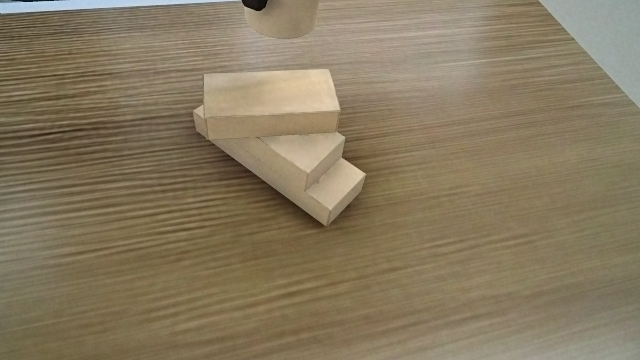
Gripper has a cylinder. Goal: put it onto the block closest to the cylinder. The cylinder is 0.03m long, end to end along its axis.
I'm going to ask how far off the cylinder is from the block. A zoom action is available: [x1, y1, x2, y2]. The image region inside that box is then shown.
[120, 0, 430, 310]
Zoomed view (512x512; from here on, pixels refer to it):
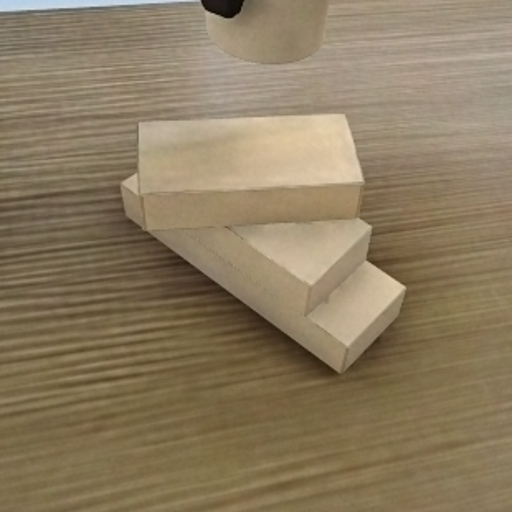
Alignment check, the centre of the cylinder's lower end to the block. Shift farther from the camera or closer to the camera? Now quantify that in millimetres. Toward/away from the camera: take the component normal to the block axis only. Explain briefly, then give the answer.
Leading end at [266, 30], block at [249, 150]
Gap along the axis ≈ 35.5 mm
Pushed straight on, it lands at [261, 141]
Its miss has a component of 9.9 px farther from the camera
Scale that way ≈ 2.42 px/mm
Offset = 9.9 / 2.42 = 4.1 mm
Answer: closer, 4.1 mm
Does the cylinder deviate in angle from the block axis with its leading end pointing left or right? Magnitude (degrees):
0 degrees
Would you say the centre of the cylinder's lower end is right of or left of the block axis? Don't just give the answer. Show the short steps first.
Leading end at [266, 30], block at [249, 150]
Gap along the axis ≈ 35.5 mm
Pushed straight on, it lands at [261, 141]
Its miss has a component of 10.9 px right
Scale that way ≈ 3.6 px/mm
Offset = 10.9 / 3.6 = 3.0 mm
Answer: right
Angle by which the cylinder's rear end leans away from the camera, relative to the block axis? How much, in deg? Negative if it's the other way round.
+2
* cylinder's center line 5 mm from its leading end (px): [266, 11]
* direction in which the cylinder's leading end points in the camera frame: [-0.10, 0.63, 0.77]
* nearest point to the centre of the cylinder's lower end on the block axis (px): [253, 39]
